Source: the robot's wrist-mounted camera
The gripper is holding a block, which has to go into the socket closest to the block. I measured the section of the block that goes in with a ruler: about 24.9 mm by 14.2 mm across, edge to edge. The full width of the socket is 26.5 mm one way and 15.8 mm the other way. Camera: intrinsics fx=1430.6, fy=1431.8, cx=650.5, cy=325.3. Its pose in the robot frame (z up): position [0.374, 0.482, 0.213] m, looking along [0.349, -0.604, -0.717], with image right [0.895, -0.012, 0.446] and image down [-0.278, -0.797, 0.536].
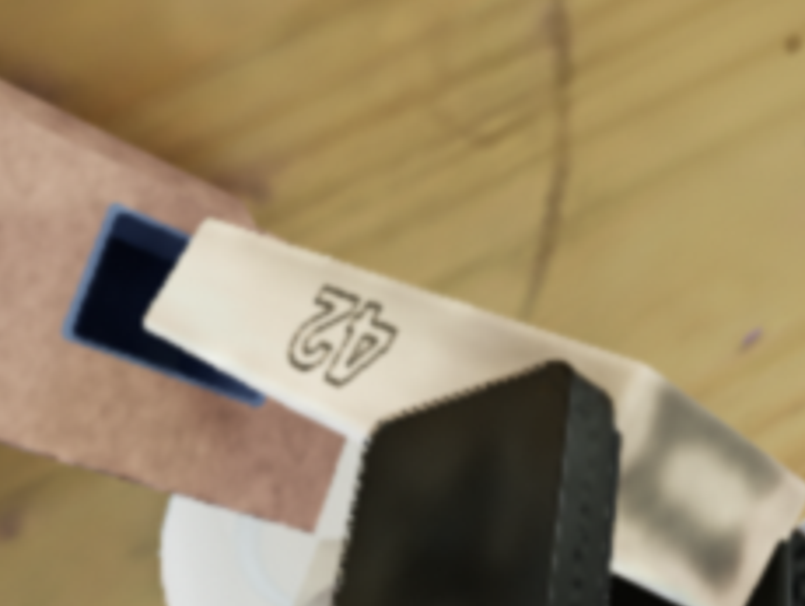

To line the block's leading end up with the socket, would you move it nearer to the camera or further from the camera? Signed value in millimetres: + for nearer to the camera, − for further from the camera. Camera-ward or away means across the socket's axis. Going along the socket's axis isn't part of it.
0.2

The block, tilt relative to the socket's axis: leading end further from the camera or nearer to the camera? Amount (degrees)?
3 deg further

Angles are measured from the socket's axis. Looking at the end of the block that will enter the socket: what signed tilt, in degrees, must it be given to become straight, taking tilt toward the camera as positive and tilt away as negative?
3°

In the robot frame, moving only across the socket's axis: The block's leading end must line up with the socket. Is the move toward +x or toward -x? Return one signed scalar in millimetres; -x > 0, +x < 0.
0.2

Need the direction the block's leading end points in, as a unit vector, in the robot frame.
[-0.29, -0.26, -0.92]

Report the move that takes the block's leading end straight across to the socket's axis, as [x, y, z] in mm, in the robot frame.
[-0.2, 0.1, 0.0]

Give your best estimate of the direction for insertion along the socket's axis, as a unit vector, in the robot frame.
[-0.39, -0.33, -0.86]

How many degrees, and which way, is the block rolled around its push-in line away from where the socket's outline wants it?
8° clockwise.

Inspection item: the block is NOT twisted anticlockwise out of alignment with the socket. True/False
True

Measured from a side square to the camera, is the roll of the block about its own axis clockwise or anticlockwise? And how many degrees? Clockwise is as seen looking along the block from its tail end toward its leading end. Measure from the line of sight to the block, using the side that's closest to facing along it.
7 deg clockwise

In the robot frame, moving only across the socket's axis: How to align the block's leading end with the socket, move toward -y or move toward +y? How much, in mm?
0.1 mm +y

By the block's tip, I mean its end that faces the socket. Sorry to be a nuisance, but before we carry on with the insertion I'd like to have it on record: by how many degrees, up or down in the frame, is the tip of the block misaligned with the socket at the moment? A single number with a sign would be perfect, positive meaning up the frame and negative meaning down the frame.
+7°

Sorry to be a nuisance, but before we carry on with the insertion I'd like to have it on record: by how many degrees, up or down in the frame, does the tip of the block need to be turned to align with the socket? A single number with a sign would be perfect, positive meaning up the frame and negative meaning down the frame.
-7°

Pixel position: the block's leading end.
(257, 319)

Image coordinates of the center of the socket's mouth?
(190, 309)

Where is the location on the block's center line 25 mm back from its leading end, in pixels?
(369, 367)

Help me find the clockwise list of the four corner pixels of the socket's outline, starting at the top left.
(118, 209), (296, 288), (256, 401), (69, 334)

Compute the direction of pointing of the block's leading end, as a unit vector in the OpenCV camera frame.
[-0.67, -0.20, 0.72]

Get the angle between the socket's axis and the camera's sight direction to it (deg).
29

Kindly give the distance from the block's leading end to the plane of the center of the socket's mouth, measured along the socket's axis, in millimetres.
15.2

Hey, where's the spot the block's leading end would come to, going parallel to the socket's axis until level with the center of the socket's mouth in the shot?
(191, 309)

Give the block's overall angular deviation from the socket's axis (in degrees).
8

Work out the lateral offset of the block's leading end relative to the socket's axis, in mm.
0.2
